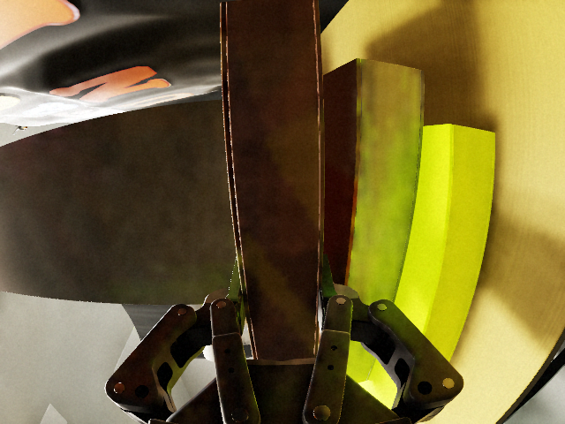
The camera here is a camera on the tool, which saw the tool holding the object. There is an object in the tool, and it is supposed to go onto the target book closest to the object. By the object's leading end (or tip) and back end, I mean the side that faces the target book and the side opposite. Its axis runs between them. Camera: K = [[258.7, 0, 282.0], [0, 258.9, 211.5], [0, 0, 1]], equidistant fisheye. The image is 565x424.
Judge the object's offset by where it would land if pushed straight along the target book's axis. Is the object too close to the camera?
Yes.
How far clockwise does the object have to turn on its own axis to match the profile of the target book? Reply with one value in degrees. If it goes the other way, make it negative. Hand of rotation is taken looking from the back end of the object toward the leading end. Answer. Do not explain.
0.7
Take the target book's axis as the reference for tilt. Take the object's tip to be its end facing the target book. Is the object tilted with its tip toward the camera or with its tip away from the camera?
It's tilted 4.0° with its tip toward the camera.
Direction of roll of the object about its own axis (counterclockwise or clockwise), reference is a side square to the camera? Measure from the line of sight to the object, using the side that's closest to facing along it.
clockwise
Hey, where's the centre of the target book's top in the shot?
(310, 227)
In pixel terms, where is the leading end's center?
(299, 225)
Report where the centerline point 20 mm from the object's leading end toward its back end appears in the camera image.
(274, 226)
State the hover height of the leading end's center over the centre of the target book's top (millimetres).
12
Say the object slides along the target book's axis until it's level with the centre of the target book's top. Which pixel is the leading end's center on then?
(313, 224)
